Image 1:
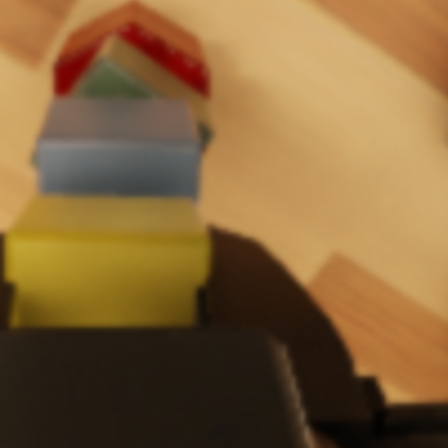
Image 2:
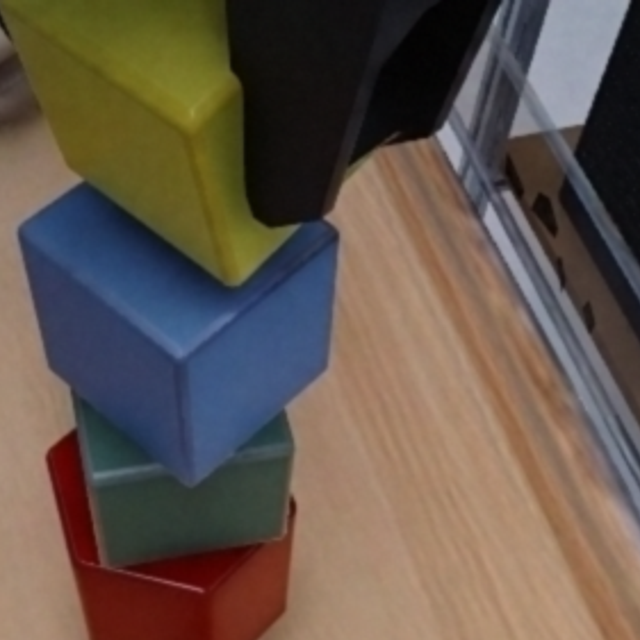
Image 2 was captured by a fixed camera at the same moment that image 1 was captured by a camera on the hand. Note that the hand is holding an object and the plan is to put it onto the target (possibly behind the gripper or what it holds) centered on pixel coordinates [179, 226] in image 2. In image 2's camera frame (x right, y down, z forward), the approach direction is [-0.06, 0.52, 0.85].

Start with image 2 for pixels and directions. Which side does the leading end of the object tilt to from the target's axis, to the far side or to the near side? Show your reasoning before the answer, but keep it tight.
Leading end at (230, 151)
20 mm back along its center line: (205, 32)
If it were straight, that would be at (236, 14)
The difference has a component of 15.2 px to the near side
At about 6.26 px/mm, that's 15.2 / 6.26 = 2.4 mm
Its rear end leans asin(2.4 / 20) = 7° that way, so its leading end points to the far side
Final answer: far side
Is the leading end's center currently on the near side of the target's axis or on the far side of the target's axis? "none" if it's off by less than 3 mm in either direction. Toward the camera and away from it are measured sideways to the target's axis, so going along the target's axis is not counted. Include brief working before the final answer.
Image 2: leading end at (230, 151), target at (179, 226)
Image 1: leading end at (110, 277), target at (117, 217)
Let g be the gap along the axis, d the offset away from image 2's camera, and s the offset to the right in image 2
s ≈ 6.1 mm
In image 2 it looks 9.0 mm out along the axis: 0.67 g + 0.74 d - 0.02 s = 9.0
In image 1 it looks 0.6 mm across the axis (right is positive): 0.79 d - 0.61 s = 0.6
Solving: g = 7.6 mm, d = 5.5 mm
Final answer: far side
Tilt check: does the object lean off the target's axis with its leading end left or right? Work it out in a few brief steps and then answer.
Leading end at (230, 151)
20 mm back along its center line: (205, 32)
If it were straight, that would be at (236, 14)
The difference has a component of 31.2 px left
At about 9.4 px/mm, that's 31.2 / 9.4 = 3.3 mm
Its rear end leans asin(3.3 / 20) = 9° that way, so its leading end points right
Final answer: right
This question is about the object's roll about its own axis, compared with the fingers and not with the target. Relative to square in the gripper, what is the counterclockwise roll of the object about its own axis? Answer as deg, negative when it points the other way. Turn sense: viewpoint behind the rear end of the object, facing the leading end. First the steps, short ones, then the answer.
Across its leading end, its midline runs from (146, 230) to (311, 75)
Square in the fingers, that would run from (148, 232) to (309, 73)
So it's rolled about 2° clockwise
Final answer: -2
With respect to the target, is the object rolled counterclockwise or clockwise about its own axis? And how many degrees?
0 degrees
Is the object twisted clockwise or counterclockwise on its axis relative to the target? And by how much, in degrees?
0 degrees
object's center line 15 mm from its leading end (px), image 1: (106, 303)
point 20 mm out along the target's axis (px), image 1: (108, 268)
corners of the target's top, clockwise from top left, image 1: (34, 138), (203, 142), (195, 292), (39, 286)
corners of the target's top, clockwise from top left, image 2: (10, 224), (179, 109), (345, 228), (180, 362)
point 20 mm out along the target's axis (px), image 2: (178, 103)
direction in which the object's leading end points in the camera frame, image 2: [0.10, 0.41, 0.91]
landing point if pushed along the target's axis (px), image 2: (229, 195)
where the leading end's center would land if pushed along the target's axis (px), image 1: (113, 258)
